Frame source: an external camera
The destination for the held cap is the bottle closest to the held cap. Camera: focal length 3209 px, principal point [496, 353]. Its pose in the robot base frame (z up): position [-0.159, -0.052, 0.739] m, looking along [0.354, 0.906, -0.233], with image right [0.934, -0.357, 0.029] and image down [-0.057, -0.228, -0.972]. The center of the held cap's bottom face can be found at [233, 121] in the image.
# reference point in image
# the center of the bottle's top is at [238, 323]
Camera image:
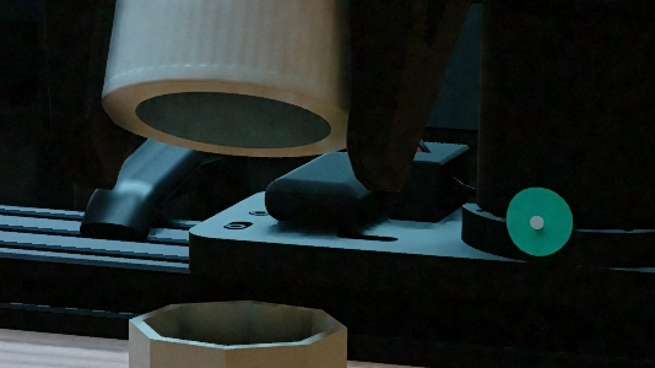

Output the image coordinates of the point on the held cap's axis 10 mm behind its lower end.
[241, 36]
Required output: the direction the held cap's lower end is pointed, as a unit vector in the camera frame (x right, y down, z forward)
[-0.08, 0.97, -0.21]
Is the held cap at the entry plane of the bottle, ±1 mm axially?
no
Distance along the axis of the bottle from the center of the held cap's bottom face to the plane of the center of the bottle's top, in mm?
22.2 mm
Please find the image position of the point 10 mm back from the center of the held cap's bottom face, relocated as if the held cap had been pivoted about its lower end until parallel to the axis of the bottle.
[234, 32]
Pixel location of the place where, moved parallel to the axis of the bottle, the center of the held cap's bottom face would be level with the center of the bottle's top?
[231, 313]
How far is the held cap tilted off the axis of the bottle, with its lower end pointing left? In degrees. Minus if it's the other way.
5
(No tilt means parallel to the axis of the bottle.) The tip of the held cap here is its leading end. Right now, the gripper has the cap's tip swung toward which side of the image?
Left
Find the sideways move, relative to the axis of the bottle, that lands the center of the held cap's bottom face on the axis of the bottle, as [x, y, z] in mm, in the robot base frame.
[-0.7, -5.0, 0.0]
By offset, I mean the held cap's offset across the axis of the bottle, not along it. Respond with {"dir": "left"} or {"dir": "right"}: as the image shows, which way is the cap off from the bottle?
{"dir": "left"}
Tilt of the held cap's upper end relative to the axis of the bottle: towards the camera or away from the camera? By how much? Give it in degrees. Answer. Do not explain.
25 degrees away
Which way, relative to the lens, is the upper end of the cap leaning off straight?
Away from the lens
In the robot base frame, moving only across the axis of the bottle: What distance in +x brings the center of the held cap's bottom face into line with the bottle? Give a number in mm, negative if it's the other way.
-0.7
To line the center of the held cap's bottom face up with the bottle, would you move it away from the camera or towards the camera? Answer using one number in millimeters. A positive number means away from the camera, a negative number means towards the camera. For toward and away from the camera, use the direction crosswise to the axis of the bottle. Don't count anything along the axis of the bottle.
-5.0
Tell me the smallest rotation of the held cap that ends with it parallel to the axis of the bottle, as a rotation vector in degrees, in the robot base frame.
[23, -12, 0]
